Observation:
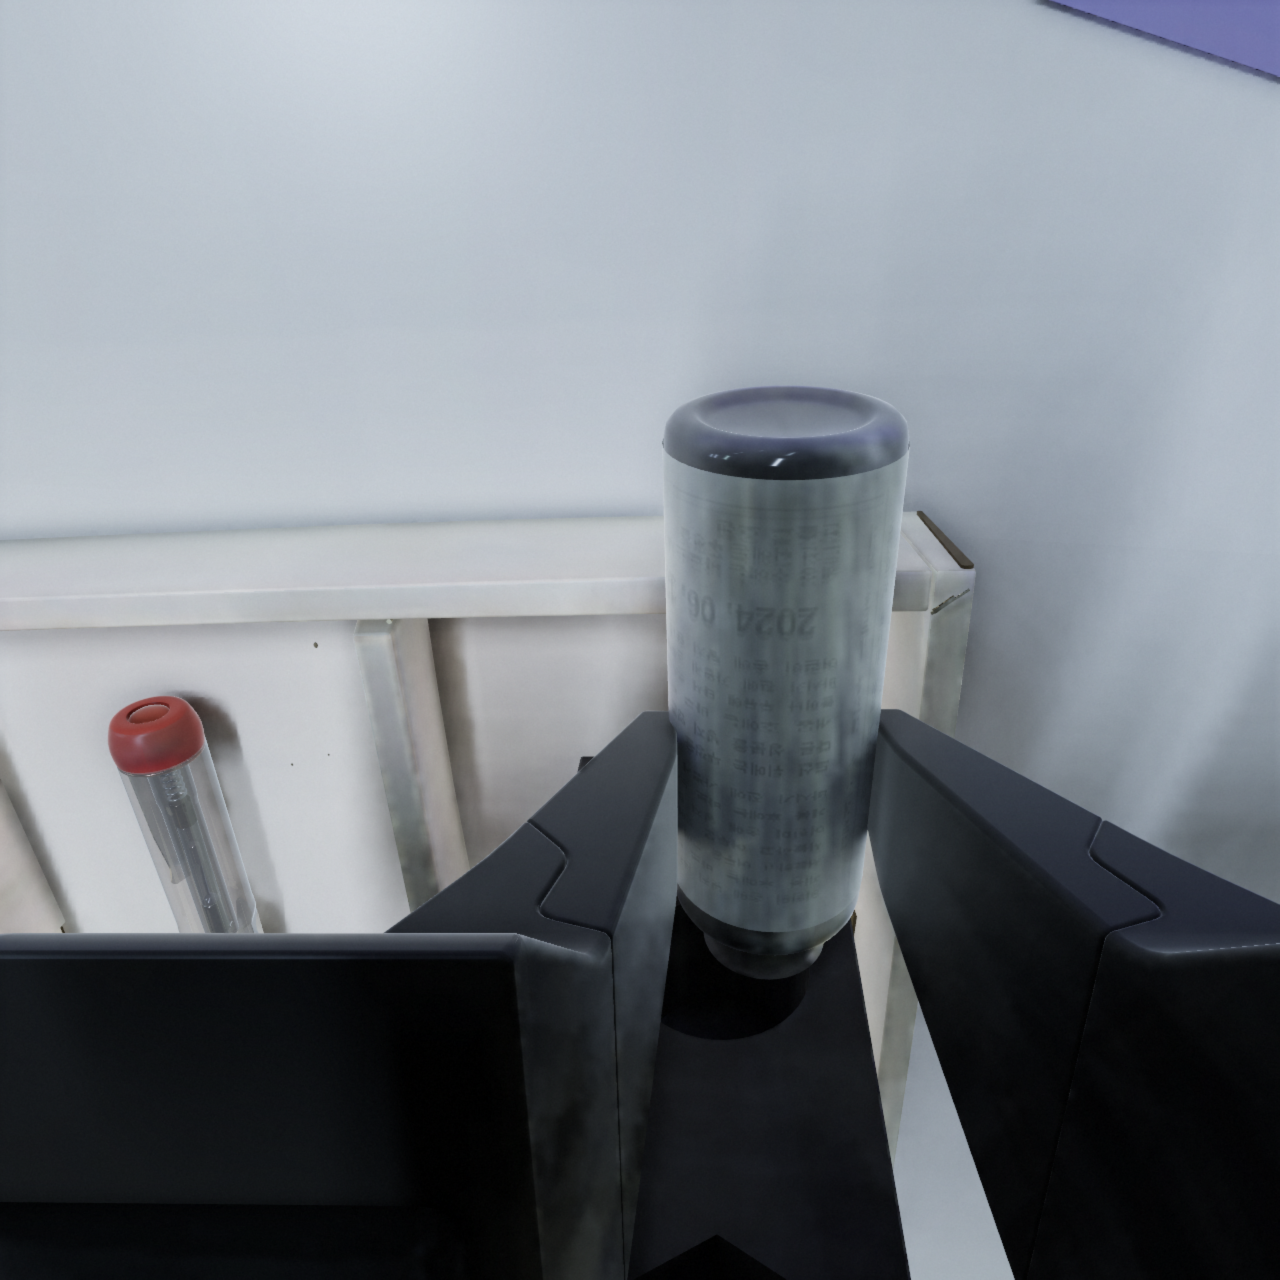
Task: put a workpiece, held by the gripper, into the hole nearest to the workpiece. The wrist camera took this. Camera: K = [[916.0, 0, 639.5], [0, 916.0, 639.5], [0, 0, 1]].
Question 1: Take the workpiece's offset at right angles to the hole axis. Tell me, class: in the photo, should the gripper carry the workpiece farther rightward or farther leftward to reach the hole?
It should carry it farther leftward.

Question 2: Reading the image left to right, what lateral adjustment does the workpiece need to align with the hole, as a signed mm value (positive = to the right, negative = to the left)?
-6.1 mm

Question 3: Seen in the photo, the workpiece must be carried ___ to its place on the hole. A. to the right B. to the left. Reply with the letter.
B
